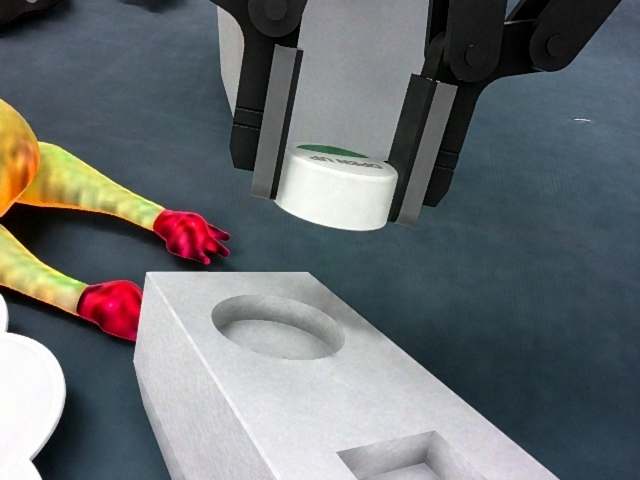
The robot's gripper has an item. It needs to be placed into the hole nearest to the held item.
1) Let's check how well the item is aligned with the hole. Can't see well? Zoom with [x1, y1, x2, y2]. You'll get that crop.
[200, 110, 520, 430]
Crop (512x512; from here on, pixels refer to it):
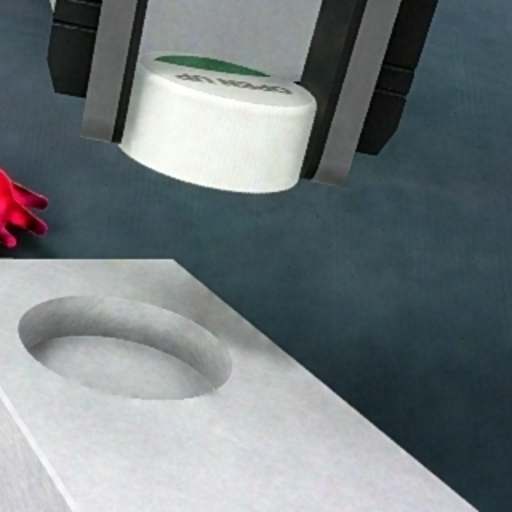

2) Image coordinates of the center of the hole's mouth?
(127, 342)

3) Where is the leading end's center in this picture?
(207, 156)

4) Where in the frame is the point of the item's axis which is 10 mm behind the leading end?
(221, 100)

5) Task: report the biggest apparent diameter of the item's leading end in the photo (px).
187 px

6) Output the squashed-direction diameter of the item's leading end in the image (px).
55 px

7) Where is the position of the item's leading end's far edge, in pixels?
(211, 131)

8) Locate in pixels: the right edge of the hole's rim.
(232, 366)

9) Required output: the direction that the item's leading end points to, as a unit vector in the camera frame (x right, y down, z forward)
[-0.22, 0.91, 0.35]

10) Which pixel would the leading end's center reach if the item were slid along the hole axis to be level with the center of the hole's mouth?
(166, 330)

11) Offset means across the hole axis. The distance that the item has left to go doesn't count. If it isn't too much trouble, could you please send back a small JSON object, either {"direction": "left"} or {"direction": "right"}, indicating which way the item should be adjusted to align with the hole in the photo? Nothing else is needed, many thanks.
{"direction": "left"}

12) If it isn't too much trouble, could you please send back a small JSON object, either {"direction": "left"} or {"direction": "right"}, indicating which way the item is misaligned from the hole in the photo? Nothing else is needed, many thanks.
{"direction": "right"}

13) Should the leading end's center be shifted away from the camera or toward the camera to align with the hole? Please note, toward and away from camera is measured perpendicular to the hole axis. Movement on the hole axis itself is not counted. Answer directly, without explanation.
toward

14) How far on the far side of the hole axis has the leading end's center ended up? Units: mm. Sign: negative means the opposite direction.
8.5

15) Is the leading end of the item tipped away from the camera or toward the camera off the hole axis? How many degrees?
away, 4 degrees

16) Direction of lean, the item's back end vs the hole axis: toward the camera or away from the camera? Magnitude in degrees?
toward, 4 degrees

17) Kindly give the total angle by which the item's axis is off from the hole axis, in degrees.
4 degrees
